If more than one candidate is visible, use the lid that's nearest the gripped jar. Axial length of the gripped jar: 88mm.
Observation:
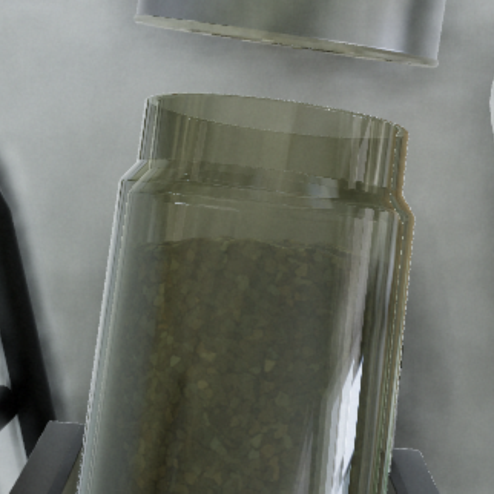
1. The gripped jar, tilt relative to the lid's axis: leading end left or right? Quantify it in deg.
1 degree left
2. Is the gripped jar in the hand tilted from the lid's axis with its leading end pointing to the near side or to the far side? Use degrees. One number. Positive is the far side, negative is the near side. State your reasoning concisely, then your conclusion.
Leading end at (277, 116)
50 mm back along its center line: (237, 450)
If it were straight, that would be at (233, 432)
The difference has a component of 22.4 px to the near side
At about 2.43 px/mm, that's 22.4 / 2.43 = 9.2 mm
Its back end leans asin(9.2 / 50) = 11° that way, so its leading end points to the far side
Answer: +11
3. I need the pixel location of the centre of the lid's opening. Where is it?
(285, 43)
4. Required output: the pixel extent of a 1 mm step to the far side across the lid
0.1
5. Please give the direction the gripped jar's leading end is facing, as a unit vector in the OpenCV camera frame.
[0.11, -0.99, 0.12]
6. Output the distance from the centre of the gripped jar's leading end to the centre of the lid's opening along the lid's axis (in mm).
11.1
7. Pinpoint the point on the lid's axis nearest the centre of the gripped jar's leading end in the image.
(275, 117)
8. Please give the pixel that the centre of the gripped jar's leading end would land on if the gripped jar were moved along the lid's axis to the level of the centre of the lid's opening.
(288, 44)
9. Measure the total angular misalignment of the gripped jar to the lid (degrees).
11
